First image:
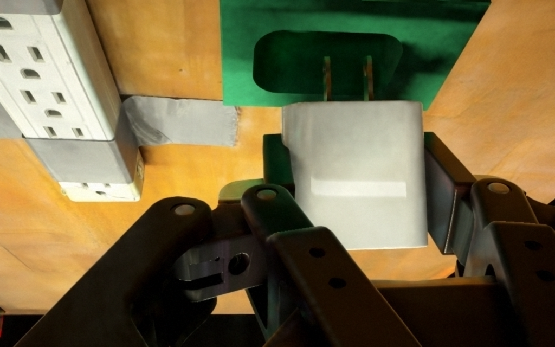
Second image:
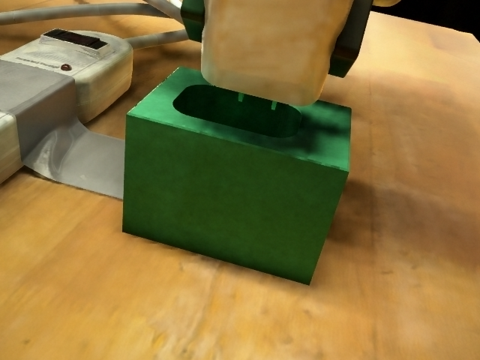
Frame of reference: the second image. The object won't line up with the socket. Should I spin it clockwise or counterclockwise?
Spin it 2° clockwise.

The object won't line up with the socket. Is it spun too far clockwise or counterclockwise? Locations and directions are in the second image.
It's spun 2° too far counterclockwise.

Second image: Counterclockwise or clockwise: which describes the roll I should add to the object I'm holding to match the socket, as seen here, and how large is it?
Clockwise, 2°.

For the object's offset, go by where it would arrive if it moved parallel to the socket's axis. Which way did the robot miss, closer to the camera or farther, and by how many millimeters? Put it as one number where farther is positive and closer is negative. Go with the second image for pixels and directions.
+5.8 mm

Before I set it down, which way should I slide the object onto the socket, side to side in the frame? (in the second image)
Left

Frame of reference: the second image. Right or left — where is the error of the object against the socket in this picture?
Right

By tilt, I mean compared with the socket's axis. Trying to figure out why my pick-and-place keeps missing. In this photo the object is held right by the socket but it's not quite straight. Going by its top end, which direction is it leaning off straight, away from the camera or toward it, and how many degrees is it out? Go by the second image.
Toward the camera, 24°
